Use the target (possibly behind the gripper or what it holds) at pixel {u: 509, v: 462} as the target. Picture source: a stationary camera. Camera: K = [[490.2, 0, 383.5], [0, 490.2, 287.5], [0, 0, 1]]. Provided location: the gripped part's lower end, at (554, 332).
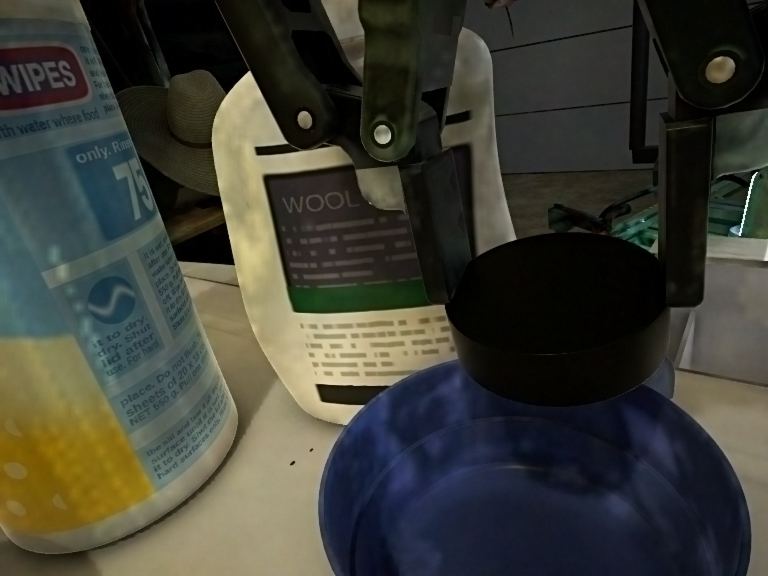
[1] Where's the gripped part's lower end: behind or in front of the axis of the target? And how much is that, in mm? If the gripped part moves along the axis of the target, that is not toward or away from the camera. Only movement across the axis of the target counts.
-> 7.2 mm behind

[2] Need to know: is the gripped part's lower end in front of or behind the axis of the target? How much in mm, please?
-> 7.2 mm behind

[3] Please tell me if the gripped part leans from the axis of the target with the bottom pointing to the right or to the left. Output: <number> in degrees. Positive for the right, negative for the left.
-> 4

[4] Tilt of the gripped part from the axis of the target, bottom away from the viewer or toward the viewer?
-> away
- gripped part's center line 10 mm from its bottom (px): (550, 299)
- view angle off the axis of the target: 44°
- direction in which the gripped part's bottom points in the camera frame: [0.27, 0.82, 0.51]
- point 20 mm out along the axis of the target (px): (504, 404)
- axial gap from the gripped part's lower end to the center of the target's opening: 36.3 mm
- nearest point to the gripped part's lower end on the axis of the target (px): (498, 350)
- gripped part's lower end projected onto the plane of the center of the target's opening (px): (559, 444)
